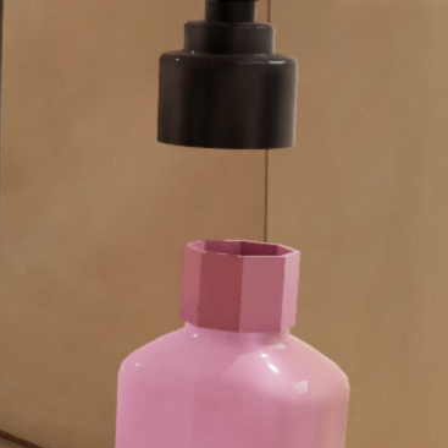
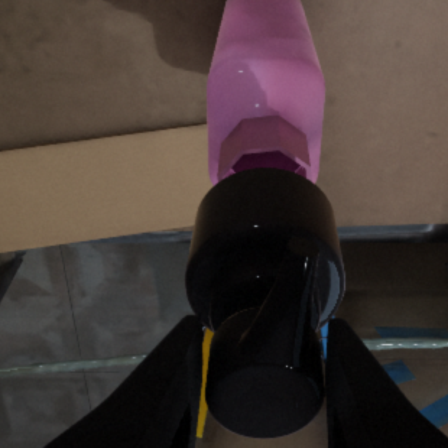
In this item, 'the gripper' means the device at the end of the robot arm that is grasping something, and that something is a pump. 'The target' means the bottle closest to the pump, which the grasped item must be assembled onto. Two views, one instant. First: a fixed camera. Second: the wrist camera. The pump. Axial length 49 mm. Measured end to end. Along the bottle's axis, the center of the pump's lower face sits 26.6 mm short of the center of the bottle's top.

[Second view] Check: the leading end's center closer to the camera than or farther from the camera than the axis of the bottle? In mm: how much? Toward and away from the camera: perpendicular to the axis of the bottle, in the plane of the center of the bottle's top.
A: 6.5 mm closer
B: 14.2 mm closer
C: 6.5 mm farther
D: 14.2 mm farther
A
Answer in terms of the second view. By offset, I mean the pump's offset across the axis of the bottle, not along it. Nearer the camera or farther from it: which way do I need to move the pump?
Farther from it.
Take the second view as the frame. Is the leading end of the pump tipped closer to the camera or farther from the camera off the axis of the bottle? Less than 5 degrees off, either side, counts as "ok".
ok
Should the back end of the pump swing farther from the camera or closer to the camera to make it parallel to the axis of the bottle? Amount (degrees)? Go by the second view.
Farther, 1 degree
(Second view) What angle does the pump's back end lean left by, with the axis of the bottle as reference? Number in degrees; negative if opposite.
1
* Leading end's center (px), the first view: [225, 142]
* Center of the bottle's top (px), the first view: [242, 248]
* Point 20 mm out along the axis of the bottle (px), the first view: [247, 170]
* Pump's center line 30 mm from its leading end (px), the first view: [229, 23]
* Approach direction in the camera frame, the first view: [-0.06, 0.98, 0.17]
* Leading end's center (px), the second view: [265, 227]
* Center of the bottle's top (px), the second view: [265, 187]
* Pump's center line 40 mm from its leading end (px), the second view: [265, 359]
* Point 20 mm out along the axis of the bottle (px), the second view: [266, 231]
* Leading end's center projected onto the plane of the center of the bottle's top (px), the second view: [264, 169]
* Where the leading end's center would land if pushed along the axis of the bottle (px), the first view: [219, 245]
